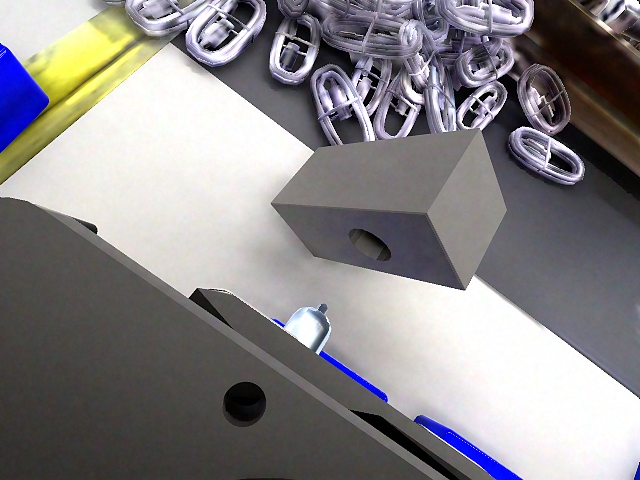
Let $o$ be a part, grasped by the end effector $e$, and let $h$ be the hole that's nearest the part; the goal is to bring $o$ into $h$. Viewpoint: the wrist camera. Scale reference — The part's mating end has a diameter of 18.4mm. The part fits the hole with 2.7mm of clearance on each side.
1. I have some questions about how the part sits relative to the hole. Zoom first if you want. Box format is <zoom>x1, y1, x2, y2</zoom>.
<zoom>250, 170, 440, 360</zoom>
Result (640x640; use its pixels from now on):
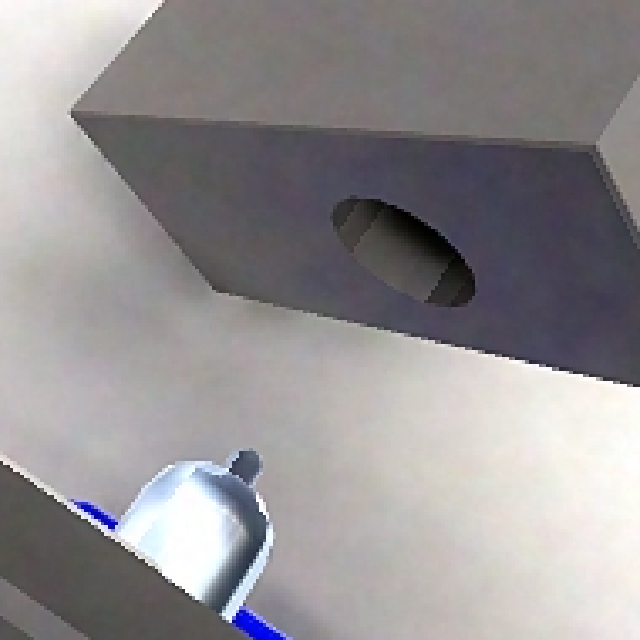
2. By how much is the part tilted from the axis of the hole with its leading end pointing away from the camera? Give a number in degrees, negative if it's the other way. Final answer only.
8
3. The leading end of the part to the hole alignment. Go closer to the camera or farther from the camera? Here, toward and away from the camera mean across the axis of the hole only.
farther
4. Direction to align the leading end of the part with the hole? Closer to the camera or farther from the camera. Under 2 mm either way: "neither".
farther
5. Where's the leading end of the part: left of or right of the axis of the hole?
left
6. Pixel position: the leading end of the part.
(253, 452)
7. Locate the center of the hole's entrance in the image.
(402, 253)
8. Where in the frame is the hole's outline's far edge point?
(382, 281)
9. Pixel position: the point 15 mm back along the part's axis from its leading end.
(192, 545)
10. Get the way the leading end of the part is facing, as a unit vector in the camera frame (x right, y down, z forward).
[0.52, -0.69, 0.50]
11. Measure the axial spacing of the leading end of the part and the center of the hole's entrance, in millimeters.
38 mm
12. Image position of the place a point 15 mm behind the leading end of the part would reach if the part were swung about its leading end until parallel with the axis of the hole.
(188, 547)
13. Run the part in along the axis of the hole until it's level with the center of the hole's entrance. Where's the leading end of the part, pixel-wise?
(398, 240)
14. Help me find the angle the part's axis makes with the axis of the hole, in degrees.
8°
